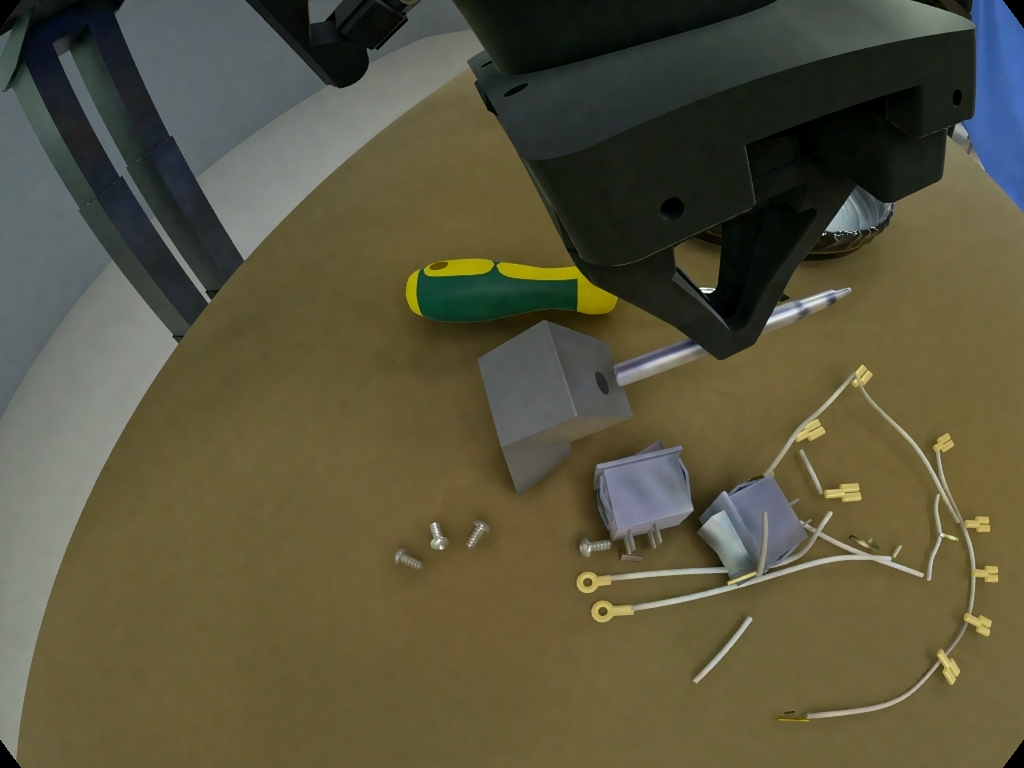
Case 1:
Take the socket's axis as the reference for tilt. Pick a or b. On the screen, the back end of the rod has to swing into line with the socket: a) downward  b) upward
b

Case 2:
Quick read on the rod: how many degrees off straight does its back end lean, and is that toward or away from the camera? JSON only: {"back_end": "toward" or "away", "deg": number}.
{"back_end": "away", "deg": 24}

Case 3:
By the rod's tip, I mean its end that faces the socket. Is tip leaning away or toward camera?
toward
